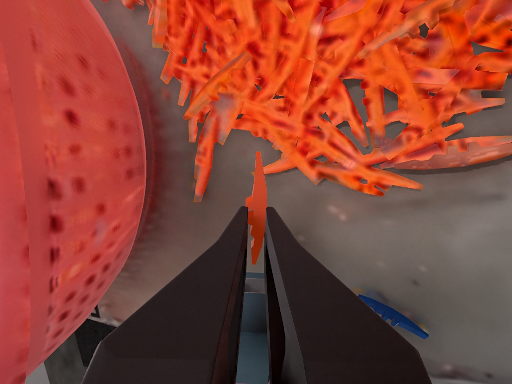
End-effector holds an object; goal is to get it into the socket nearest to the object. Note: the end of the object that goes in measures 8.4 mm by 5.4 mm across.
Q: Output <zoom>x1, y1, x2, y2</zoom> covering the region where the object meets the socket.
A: <zoom>160, 200, 320, 360</zoom>
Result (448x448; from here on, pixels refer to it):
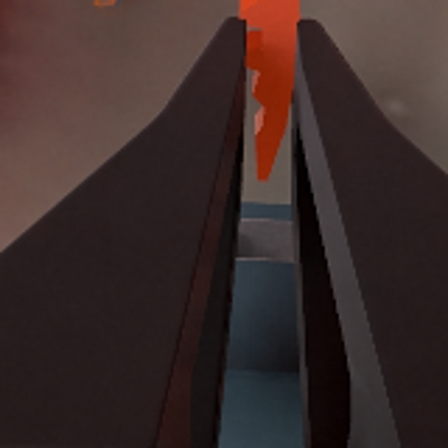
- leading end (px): (262, 169)
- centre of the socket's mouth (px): (260, 239)
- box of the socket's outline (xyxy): [227, 219, 292, 260]
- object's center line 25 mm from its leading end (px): (271, 26)
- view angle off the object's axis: 53°
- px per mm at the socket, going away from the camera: 4.8
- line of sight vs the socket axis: 39°
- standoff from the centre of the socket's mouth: 19 mm
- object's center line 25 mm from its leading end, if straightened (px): (269, 41)
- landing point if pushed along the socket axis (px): (258, 248)
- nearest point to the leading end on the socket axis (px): (265, 160)
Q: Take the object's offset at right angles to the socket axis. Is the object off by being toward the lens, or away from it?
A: Toward the lens, 2 mm.
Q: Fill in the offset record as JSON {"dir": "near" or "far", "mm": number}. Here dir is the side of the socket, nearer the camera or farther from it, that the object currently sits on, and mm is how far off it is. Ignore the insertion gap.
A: {"dir": "near", "mm": 2}
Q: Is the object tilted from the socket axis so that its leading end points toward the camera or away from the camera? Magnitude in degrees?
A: toward, 9°
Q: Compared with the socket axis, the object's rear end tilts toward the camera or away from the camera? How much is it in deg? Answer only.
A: away, 9°
